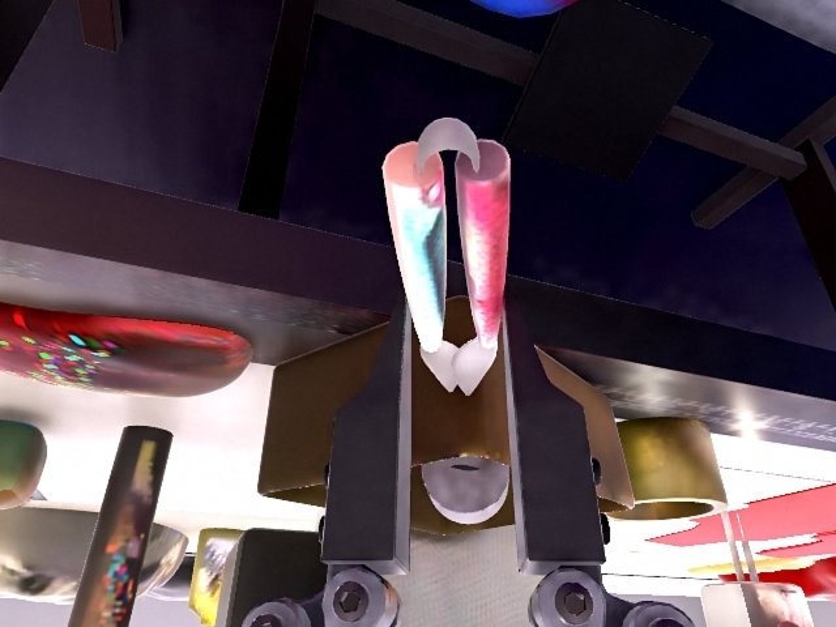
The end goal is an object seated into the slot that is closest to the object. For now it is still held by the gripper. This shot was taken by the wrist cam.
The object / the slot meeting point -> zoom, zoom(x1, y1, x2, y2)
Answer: zoom(380, 320, 570, 510)
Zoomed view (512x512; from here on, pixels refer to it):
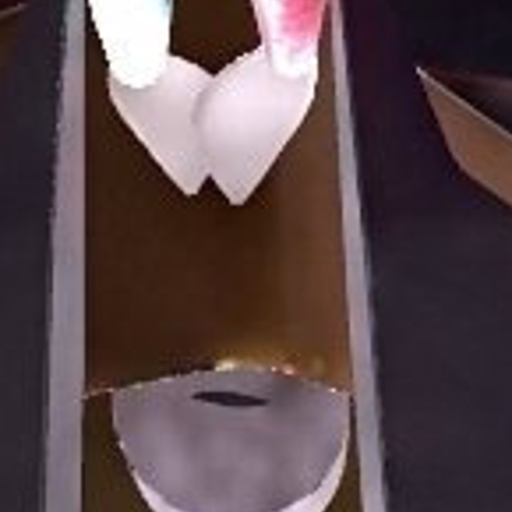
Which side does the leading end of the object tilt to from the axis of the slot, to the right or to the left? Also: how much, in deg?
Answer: 1 degree left
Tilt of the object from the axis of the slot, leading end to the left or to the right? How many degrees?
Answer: 1 degree left
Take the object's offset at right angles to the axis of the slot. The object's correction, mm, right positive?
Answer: -2.4 mm
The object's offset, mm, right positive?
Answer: 2.4 mm
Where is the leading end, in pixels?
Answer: [214, 198]
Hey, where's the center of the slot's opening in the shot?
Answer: [229, 399]
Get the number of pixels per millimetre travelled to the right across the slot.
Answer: 5.9
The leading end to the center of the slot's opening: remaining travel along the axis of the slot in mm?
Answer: Hard to tell from nearly end-on: roughly 85 to 113 mm. A side view would settle it.
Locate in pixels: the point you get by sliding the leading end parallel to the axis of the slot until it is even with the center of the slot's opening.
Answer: [243, 400]
